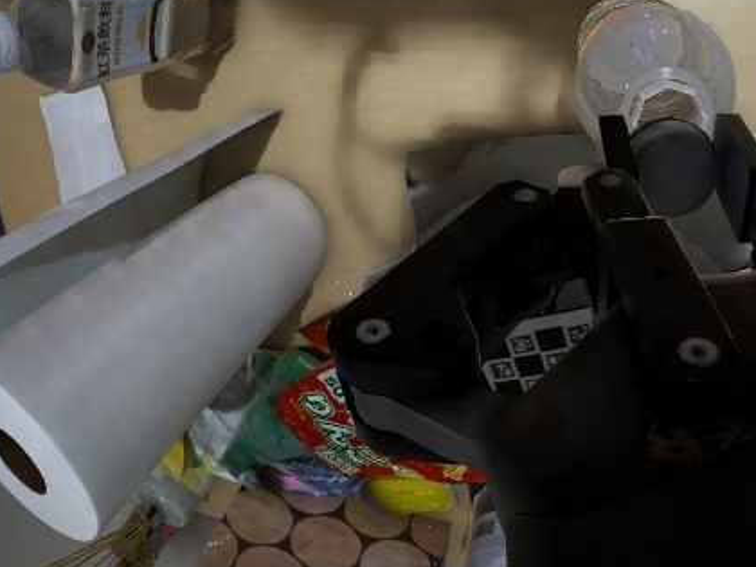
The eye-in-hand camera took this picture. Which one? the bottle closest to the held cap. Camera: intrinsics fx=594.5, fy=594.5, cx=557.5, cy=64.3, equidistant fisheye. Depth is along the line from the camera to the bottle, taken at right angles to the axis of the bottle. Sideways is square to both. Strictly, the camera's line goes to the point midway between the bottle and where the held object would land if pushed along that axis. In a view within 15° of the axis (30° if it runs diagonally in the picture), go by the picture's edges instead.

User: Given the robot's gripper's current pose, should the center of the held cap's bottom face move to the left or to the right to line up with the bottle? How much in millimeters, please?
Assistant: right, 7 mm
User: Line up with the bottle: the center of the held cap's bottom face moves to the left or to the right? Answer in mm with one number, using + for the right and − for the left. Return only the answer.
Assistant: 7
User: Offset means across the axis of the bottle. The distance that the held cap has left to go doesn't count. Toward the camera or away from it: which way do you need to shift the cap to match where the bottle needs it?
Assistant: Toward
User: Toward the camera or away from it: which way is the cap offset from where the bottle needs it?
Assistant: Away
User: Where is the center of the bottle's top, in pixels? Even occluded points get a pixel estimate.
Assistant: (670, 121)
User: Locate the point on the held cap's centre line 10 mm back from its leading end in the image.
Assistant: (673, 174)
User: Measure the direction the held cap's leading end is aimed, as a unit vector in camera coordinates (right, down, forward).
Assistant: [0.00, -0.06, 1.00]
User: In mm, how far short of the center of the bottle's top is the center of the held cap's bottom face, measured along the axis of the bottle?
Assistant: 18 mm
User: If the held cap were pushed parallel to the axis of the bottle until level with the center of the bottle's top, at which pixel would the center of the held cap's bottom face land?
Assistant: (660, 148)
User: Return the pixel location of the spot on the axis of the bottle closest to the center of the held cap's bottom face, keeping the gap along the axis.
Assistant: (678, 136)
